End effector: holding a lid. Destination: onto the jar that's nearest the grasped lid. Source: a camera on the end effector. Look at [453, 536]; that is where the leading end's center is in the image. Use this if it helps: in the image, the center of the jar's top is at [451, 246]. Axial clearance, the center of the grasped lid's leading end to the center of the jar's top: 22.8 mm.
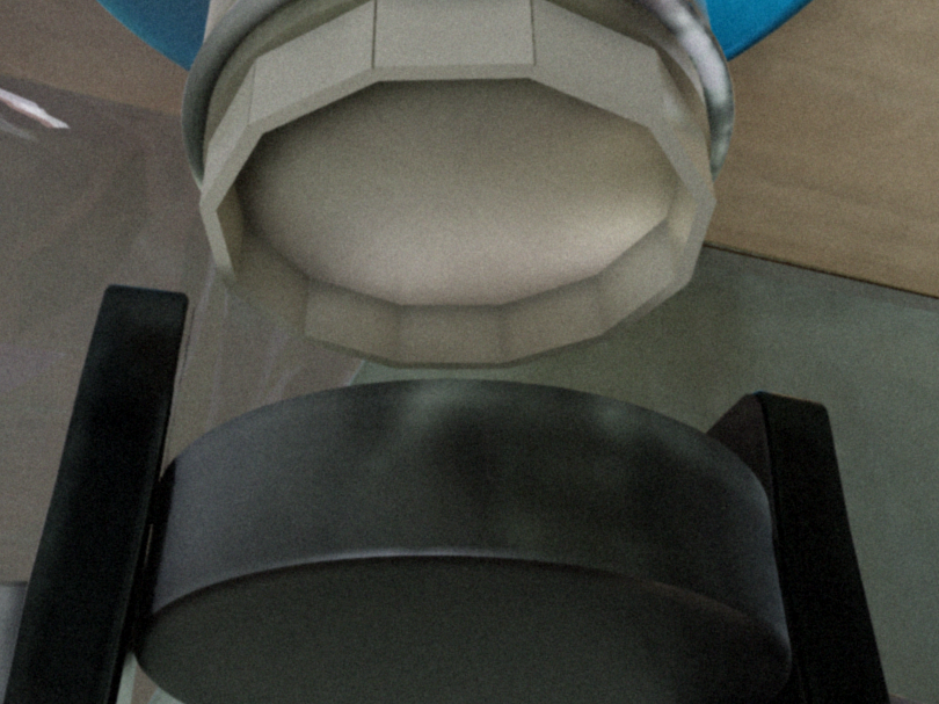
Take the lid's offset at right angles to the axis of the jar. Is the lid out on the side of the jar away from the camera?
Yes
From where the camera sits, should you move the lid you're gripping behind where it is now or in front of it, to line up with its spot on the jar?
In front
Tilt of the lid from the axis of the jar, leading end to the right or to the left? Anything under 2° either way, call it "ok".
ok
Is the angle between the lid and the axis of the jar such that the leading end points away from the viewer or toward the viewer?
Away
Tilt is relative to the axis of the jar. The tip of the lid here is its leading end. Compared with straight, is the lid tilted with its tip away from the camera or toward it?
It's tilted with its tip away from the camera.
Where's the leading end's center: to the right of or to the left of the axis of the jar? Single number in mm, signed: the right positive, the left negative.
0.0
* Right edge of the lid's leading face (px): [760, 541]
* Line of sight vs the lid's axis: 66°
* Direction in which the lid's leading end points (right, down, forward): [0.05, -0.82, 0.57]
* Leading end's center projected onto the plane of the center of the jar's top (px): [452, 309]
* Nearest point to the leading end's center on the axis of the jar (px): [453, 487]
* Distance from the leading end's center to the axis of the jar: 10.0 mm
